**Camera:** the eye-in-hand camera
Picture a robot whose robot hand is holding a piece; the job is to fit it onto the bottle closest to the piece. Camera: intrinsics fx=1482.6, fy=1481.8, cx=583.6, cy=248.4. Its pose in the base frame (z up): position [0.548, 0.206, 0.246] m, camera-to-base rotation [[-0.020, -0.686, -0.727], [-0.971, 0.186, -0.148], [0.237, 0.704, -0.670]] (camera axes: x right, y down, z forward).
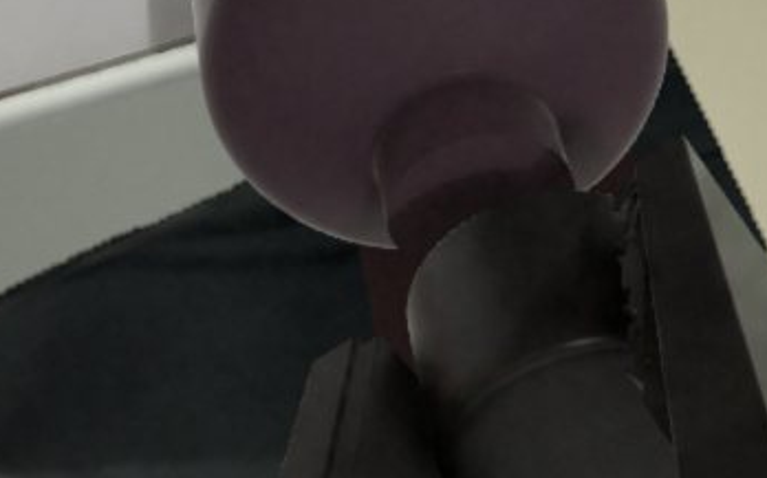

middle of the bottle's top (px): (482, 207)
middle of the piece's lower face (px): (545, 294)
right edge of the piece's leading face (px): (679, 256)
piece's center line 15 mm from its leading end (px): (571, 385)
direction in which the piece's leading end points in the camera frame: [-0.22, -0.68, 0.70]
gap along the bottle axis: 23.0 mm
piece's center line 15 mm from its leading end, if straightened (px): (573, 388)
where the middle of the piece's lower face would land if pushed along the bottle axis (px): (507, 168)
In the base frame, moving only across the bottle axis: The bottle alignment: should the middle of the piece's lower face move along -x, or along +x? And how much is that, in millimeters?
-x, 6.4 mm
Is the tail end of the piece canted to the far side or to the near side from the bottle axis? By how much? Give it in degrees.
near side, 2 deg
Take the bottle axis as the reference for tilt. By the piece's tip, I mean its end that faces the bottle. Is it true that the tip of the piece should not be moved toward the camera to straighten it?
No
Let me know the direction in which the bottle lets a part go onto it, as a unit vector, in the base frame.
[0.00, 0.00, -1.00]
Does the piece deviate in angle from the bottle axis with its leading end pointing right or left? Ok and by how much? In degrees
right, 1 deg
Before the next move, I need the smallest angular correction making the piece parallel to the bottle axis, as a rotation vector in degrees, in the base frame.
[1, -2, 0]
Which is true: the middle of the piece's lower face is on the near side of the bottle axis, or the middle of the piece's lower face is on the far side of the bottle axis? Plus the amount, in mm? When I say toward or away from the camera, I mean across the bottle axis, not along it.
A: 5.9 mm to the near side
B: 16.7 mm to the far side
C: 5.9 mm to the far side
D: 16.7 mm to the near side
A
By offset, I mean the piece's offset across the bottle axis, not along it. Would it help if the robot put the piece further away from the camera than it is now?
Yes
